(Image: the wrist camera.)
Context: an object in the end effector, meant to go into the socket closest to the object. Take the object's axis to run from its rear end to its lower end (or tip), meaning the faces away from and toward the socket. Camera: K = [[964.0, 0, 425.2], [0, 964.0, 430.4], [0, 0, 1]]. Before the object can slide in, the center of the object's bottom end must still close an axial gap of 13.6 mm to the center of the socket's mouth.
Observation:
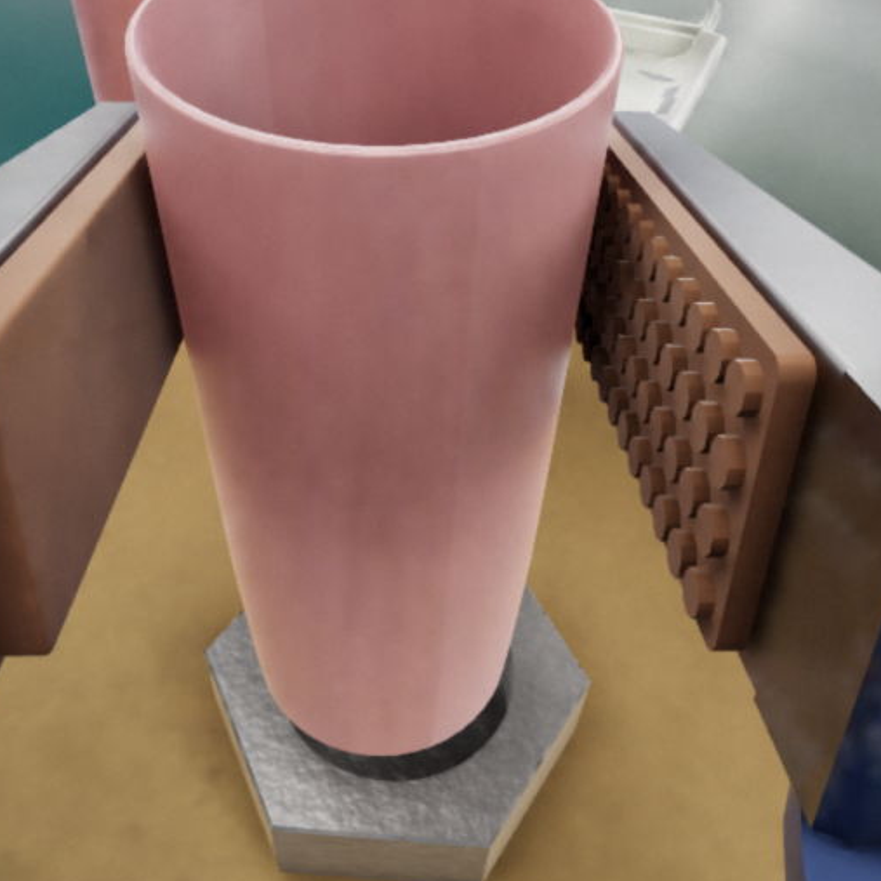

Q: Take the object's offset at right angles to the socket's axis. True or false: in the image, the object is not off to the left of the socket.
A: False
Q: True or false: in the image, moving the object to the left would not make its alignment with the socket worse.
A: False
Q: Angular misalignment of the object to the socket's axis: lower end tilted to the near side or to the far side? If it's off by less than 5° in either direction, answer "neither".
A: neither
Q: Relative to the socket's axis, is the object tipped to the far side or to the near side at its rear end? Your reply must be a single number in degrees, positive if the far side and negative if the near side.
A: 1
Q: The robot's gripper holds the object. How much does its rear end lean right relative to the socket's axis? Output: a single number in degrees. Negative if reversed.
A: -1
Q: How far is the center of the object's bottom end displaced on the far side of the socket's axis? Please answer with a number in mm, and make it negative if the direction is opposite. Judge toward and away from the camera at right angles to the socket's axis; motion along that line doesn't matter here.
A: -4
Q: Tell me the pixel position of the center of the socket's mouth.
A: x=396, y=665
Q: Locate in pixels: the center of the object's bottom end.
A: x=383, y=642
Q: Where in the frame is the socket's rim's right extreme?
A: x=513, y=666
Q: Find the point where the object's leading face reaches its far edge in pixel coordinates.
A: x=385, y=543
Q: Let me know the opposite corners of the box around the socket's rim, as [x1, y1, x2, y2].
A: [278, 566, 514, 781]
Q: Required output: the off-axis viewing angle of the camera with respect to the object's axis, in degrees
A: 31
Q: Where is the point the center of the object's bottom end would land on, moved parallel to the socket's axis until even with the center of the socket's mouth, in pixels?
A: x=383, y=686
